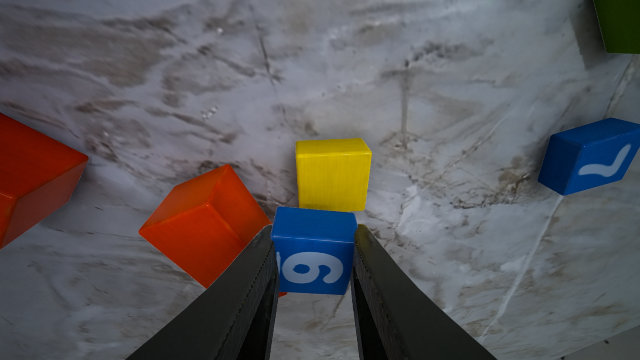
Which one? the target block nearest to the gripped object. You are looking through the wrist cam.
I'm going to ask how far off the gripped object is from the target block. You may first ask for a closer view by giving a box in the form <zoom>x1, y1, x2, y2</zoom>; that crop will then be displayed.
<zoom>170, 110, 380, 320</zoom>
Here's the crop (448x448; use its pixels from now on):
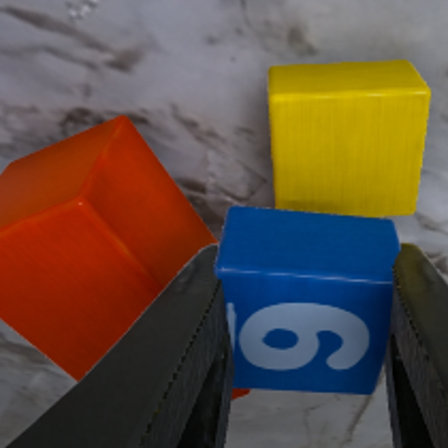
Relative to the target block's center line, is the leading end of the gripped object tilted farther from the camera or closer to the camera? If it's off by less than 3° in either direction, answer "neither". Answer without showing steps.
neither
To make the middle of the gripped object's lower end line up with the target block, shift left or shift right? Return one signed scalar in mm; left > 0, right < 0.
-11.9
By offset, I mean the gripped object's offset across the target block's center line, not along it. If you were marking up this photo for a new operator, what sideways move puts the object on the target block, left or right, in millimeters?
Right, 11.9 mm
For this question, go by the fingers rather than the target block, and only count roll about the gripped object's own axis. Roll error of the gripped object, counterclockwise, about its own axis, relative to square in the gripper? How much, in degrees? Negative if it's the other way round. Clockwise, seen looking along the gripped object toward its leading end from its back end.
-7
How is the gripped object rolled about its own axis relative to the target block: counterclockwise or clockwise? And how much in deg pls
clockwise, 8°
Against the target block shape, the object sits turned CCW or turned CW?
CW
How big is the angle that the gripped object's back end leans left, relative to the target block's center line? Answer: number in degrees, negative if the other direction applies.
+4
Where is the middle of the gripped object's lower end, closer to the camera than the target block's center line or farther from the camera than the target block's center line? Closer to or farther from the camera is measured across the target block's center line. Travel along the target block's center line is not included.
farther
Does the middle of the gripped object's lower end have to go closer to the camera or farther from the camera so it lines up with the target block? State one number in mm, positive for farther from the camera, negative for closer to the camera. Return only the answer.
-12.7
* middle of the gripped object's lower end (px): (303, 269)
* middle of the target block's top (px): (349, 162)
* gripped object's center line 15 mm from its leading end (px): (303, 341)
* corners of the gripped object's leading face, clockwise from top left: (227, 200), (395, 215), (365, 325), (223, 316)
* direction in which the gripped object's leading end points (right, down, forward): [-0.03, -0.52, 0.85]
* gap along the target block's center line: 11.9 mm
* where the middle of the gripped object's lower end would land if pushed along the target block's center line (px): (298, 225)
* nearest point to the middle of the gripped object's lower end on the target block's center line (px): (361, 202)
